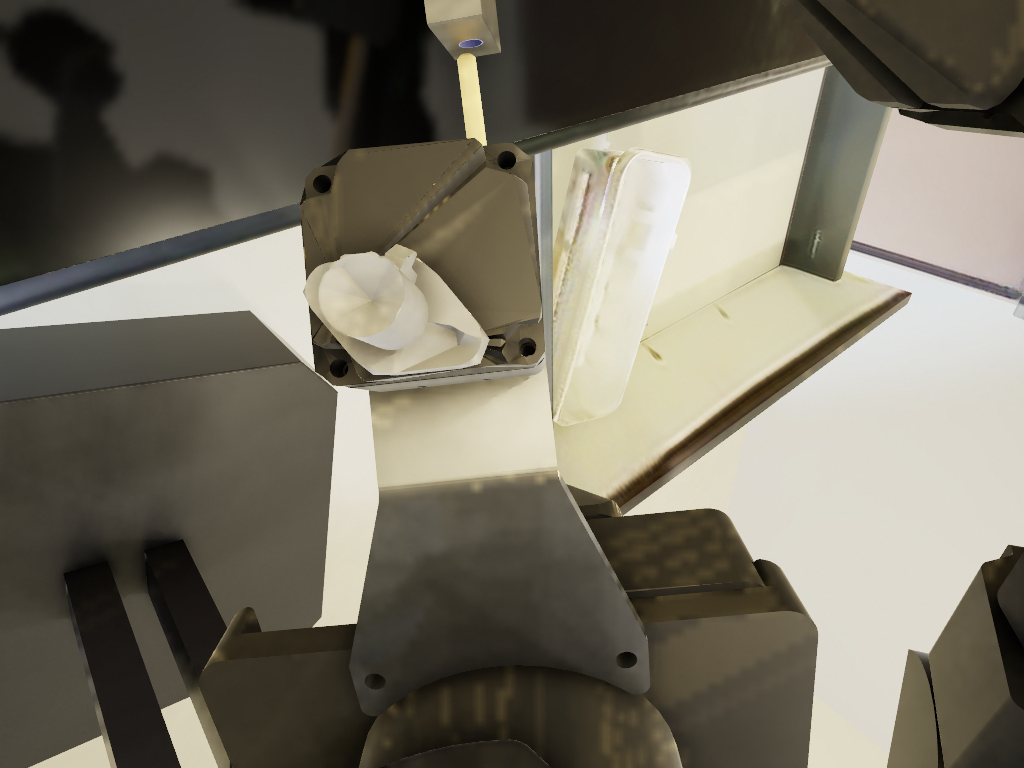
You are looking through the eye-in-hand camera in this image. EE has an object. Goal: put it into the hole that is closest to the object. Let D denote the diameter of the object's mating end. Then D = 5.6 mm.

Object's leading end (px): x=465, y=55
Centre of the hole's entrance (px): x=470, y=43
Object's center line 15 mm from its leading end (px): x=472, y=109
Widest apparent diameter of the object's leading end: 19 px
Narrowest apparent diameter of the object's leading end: 6 px
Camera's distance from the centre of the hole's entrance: 20.2 cm
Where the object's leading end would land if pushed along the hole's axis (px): x=465, y=48
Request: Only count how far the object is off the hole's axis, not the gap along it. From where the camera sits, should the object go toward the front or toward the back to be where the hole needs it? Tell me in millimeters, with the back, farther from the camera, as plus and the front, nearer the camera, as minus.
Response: -3.3 mm
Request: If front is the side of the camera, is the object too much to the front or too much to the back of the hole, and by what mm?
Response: Too much to the back, 3.3 mm.
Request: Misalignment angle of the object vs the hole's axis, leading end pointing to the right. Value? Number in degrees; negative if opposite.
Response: 0
